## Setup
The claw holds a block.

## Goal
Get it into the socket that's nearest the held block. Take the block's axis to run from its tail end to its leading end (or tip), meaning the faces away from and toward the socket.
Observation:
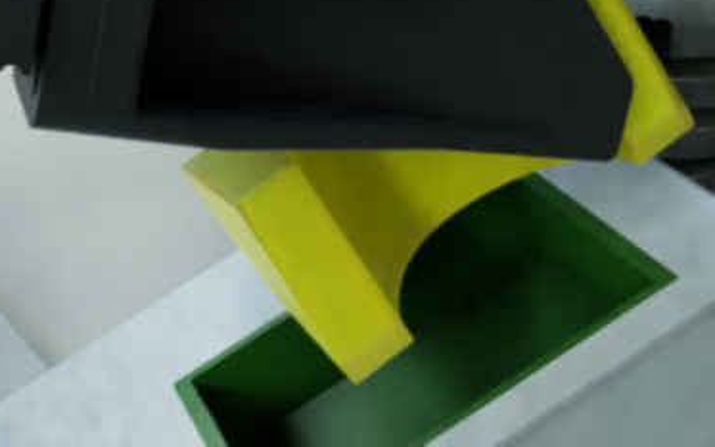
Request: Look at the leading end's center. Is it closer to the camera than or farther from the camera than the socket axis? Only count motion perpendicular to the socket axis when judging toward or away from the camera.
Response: Farther
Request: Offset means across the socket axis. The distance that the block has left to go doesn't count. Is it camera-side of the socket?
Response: No.
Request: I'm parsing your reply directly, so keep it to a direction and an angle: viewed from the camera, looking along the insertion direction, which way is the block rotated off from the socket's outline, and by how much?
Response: counterclockwise 2°
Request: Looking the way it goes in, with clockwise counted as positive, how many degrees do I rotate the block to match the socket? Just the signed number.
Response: +2
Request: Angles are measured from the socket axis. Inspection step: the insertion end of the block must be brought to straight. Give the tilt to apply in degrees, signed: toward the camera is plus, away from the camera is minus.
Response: -13°
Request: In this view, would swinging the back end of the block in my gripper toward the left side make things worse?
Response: Yes
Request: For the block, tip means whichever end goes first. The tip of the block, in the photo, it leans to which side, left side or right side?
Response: right
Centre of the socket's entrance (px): (404, 334)
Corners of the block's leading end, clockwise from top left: (279, 306), (567, 88), (697, 125), (357, 387)
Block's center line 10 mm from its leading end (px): (441, 173)
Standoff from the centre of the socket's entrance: 9 mm
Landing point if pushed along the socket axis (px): (488, 262)
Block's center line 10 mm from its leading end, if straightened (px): (453, 176)
